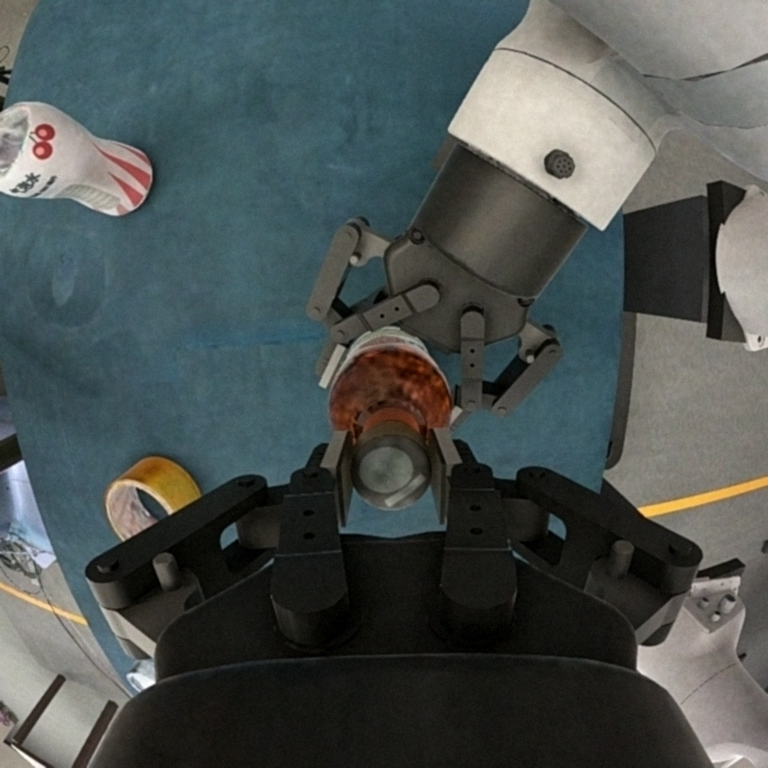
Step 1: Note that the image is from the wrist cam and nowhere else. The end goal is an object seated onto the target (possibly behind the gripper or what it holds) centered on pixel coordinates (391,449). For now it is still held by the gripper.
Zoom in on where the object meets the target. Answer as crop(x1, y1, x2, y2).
crop(320, 400, 430, 510)
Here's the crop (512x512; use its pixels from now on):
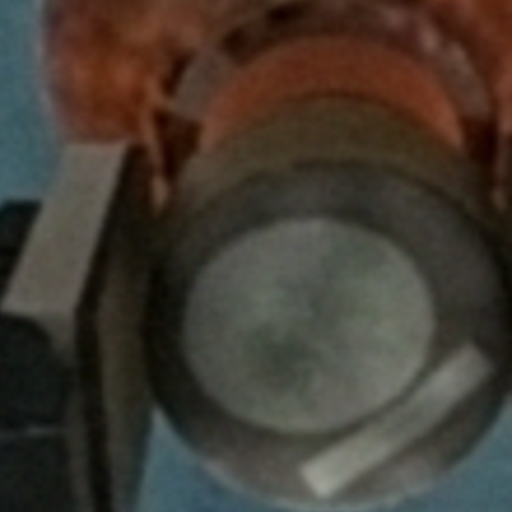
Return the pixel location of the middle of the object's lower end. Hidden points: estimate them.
(329, 272)
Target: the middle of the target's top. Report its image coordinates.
(333, 228)
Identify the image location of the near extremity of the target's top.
(326, 90)
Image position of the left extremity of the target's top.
(188, 235)
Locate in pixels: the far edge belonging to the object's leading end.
(338, 436)
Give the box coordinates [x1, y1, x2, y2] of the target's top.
[188, 91, 478, 357]
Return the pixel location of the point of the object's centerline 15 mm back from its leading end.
(332, 333)
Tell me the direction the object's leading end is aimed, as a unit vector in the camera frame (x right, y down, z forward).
[0.00, -0.14, 0.99]
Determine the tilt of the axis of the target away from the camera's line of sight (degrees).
23°
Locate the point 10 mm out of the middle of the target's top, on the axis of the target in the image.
(336, 275)
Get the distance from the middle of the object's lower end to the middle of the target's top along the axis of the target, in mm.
3.7 mm
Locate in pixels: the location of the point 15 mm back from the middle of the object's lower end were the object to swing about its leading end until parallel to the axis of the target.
(333, 349)
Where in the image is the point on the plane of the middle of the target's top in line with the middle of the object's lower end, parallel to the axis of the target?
(329, 255)
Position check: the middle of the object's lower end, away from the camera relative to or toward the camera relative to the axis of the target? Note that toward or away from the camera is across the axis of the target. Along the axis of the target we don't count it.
away
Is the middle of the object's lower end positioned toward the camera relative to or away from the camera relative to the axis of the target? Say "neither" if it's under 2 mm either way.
away
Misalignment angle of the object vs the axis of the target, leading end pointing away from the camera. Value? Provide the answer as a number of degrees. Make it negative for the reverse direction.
5
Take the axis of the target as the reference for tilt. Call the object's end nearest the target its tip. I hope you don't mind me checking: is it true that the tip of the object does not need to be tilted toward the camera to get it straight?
No
